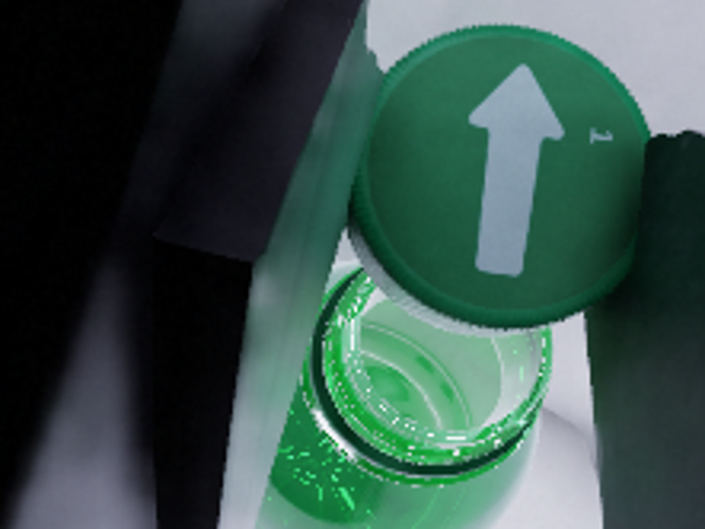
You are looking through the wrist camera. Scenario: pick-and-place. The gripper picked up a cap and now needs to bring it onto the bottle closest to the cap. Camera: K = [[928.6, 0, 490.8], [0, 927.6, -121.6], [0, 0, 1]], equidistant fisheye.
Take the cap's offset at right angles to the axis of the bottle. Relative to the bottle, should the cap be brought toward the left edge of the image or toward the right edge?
It should be brought toward the right edge.

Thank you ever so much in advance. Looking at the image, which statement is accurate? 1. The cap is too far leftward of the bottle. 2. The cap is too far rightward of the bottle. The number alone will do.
1

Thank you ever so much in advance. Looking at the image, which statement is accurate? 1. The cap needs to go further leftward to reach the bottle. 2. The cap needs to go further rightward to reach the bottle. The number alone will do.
2

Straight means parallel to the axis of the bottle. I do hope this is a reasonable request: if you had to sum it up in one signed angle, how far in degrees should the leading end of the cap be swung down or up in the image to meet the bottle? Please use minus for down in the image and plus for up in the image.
-12°

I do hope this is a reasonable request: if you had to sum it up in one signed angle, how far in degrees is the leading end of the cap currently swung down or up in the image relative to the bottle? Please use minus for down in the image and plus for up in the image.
+12°

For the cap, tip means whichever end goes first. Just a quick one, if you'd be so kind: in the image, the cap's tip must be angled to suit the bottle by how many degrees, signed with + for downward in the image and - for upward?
+12°

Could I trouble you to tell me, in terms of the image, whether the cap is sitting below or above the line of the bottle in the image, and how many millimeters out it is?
Above, 11 mm

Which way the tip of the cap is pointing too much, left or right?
It points too much to the right.

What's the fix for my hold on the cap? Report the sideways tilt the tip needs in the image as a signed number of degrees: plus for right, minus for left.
-4°

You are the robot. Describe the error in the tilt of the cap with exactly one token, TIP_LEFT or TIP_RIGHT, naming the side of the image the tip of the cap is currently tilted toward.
TIP_RIGHT
